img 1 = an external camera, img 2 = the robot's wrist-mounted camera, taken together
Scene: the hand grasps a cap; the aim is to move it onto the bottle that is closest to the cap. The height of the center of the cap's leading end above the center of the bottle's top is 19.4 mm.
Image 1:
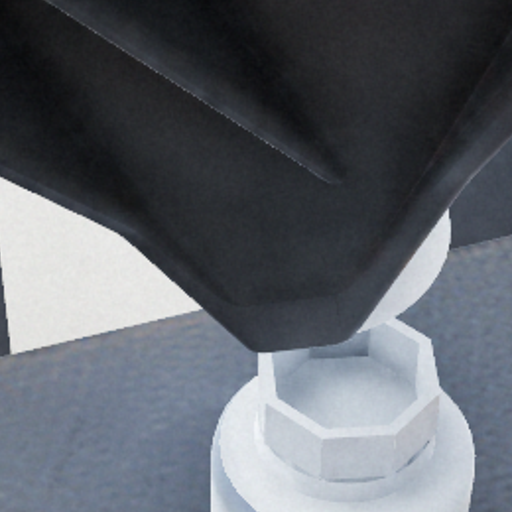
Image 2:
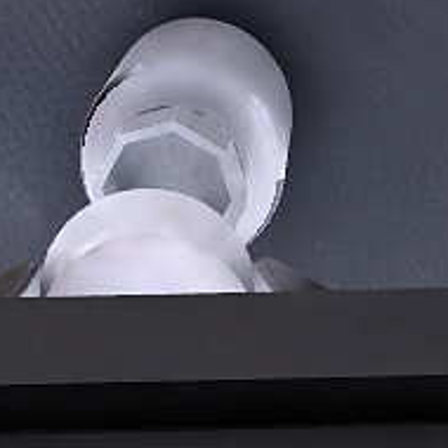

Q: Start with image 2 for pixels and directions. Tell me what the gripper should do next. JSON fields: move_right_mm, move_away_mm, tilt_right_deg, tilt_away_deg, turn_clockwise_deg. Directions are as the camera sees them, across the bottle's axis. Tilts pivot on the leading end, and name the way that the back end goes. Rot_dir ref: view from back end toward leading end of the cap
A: {"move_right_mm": -1.0, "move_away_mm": -2.9, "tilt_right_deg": -11, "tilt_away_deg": -5, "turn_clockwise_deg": 0}
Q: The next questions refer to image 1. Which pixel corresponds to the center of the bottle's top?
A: x=348, y=370
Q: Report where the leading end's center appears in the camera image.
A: x=328, y=247
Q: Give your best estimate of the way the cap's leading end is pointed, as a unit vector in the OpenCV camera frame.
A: [0.16, 0.56, 0.81]
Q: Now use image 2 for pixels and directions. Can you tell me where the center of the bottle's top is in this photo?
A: x=167, y=198
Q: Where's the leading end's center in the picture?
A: x=147, y=283
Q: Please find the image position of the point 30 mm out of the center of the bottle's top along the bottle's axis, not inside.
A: x=133, y=298
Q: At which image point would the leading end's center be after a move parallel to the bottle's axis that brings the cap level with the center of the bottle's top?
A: x=167, y=220
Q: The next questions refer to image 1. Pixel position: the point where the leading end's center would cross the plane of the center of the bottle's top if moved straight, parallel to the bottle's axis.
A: x=322, y=366
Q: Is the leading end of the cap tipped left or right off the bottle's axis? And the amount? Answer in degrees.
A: 9° right
